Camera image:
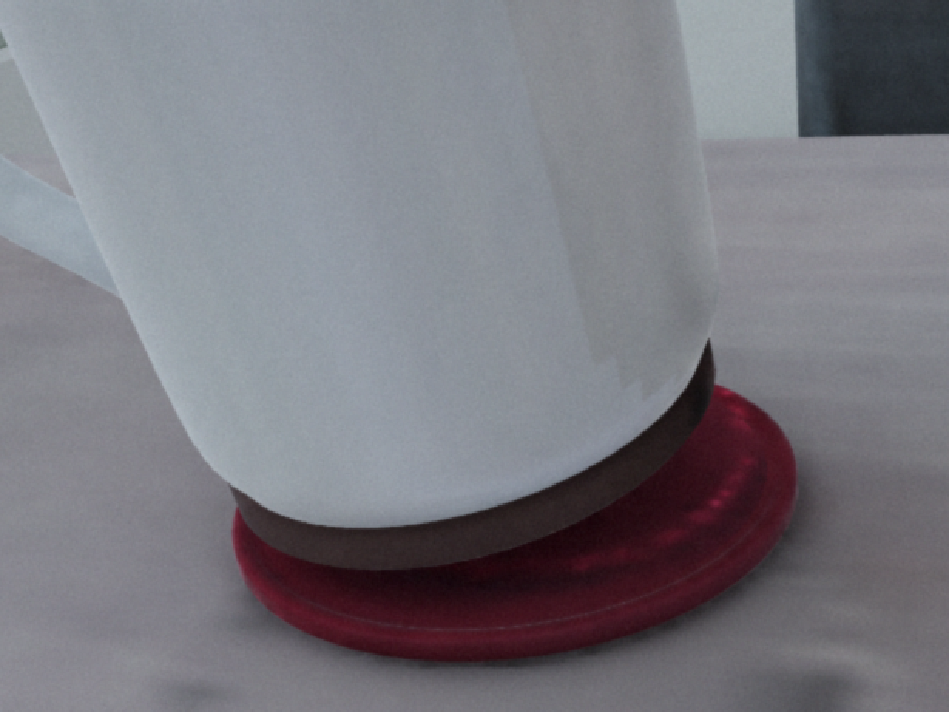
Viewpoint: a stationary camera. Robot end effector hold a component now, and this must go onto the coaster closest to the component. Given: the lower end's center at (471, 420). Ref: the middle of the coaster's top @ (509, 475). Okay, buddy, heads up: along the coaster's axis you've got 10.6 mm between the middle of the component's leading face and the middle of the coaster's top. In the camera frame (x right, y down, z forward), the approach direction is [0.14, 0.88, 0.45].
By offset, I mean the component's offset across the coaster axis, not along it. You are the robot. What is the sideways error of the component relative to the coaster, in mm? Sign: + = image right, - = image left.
-5 mm

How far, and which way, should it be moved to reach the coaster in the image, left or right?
5 mm right

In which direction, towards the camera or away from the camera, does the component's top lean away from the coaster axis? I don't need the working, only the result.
towards

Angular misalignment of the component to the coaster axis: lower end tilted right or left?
right

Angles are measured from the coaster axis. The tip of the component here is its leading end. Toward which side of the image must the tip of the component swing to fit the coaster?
Left

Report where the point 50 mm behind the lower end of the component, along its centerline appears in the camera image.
(373, 113)

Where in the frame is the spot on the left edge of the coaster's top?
(229, 516)

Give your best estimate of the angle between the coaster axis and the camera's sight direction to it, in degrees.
62°

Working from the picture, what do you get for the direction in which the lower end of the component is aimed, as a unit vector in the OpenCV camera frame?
[0.27, 0.83, 0.49]

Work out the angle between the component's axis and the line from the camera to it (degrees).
61°
